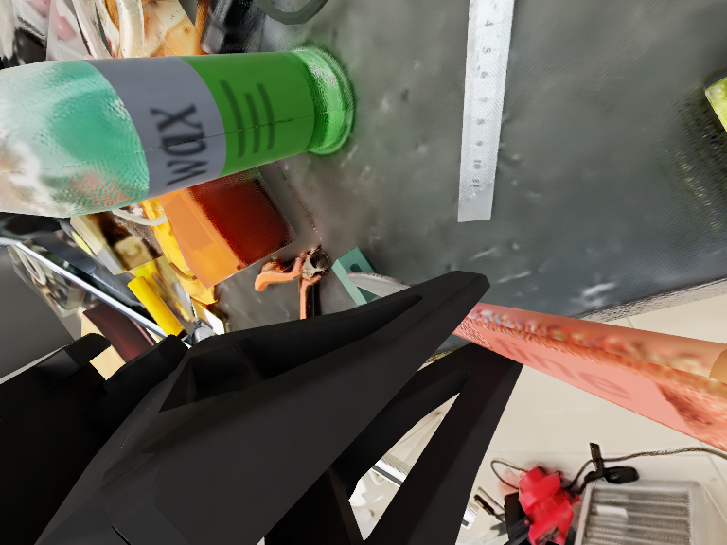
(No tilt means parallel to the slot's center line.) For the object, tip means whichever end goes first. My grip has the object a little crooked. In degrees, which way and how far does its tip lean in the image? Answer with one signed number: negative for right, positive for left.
8°
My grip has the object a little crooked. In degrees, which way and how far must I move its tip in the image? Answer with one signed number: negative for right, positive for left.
-8°
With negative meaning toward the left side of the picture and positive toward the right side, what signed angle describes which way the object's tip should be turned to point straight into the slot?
+8°
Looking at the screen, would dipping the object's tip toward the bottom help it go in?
Yes
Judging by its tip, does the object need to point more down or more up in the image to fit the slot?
down
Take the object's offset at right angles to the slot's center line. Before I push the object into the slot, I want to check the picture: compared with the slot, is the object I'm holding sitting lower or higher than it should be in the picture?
lower
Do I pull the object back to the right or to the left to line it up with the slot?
right
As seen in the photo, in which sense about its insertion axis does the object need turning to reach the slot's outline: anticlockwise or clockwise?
clockwise
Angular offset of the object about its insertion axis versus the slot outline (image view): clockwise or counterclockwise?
counterclockwise
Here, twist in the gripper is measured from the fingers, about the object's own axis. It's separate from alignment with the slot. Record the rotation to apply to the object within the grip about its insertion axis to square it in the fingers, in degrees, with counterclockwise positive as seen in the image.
-11°
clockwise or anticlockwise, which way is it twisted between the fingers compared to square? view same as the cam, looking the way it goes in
anticlockwise
